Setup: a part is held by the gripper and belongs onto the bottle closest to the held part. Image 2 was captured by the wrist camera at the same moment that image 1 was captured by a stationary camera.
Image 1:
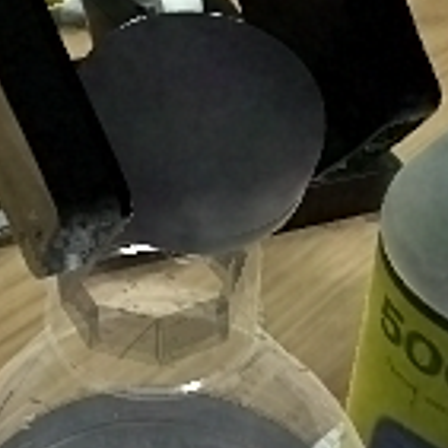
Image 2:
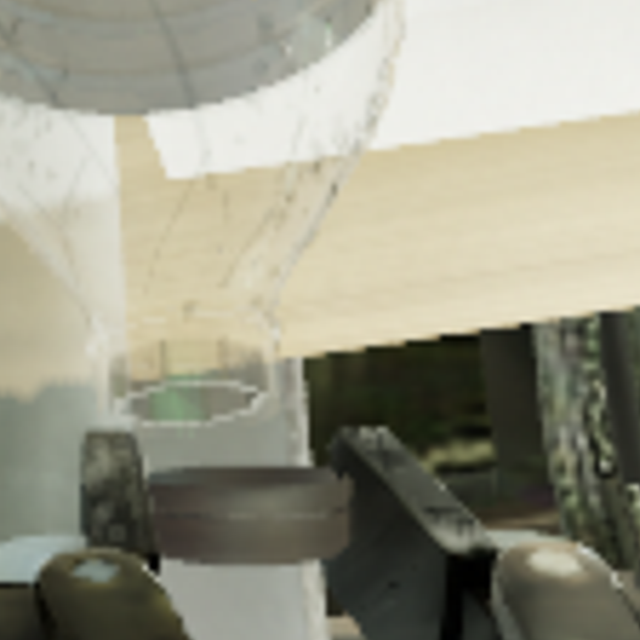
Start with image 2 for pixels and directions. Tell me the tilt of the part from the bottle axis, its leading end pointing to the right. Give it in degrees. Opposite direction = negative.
+4
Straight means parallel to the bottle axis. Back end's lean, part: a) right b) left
b
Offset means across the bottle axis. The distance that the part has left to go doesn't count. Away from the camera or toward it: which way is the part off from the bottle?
toward
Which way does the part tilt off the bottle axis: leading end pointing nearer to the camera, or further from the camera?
Nearer
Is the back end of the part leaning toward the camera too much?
No
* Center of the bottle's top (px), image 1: (151, 259)
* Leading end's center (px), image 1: (185, 153)
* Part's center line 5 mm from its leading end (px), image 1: (193, 124)
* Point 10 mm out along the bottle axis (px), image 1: (151, 188)
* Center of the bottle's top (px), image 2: (187, 405)
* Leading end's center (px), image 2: (243, 475)
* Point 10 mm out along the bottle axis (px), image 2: (193, 479)
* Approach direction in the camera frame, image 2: [-0.04, -0.97, 0.25]
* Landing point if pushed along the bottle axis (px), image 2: (236, 395)
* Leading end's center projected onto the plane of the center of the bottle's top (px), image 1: (184, 227)
